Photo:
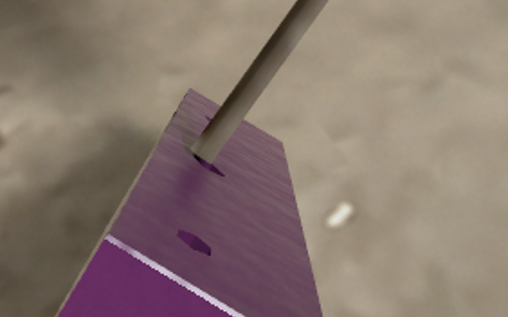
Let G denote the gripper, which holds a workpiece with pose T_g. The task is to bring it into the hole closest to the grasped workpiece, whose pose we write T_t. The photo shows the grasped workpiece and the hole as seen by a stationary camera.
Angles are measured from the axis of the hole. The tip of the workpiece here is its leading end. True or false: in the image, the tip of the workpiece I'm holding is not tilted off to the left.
False
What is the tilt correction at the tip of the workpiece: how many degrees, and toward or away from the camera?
7° away from the camera
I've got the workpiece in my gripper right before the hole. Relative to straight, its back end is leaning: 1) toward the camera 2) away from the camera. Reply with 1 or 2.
2
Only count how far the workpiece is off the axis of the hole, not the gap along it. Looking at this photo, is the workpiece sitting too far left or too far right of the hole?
It's sitting too far left.
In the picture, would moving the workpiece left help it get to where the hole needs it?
No
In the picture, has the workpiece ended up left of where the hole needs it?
Yes
